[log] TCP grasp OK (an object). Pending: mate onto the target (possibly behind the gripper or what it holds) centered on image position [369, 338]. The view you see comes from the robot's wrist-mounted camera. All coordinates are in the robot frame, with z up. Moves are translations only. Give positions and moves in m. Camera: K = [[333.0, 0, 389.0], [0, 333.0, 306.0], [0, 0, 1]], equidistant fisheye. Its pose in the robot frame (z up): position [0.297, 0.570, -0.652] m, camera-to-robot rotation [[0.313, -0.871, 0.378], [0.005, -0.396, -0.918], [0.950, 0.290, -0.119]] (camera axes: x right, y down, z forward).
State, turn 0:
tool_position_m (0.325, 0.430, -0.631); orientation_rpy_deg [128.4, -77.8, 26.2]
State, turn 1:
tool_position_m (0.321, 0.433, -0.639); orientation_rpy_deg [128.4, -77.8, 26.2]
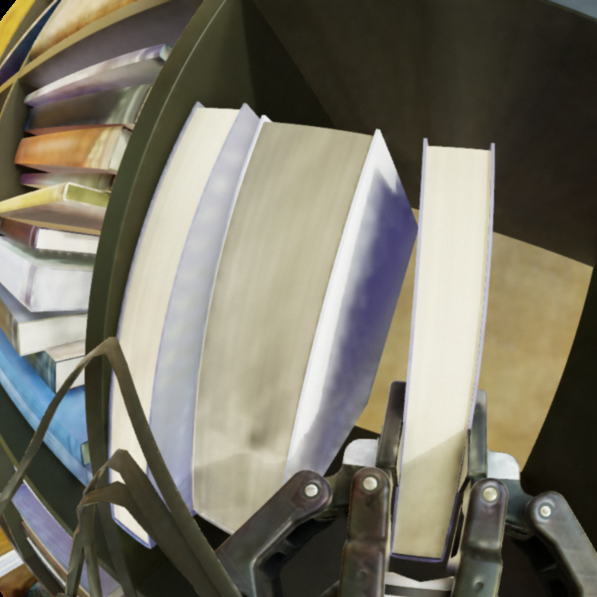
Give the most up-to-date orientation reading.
[128.4, -77.8, 26.2]
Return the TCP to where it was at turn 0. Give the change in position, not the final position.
(0.004, -0.003, 0.008)
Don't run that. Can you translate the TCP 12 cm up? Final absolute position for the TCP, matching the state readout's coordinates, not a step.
(0.321, 0.433, -0.519)
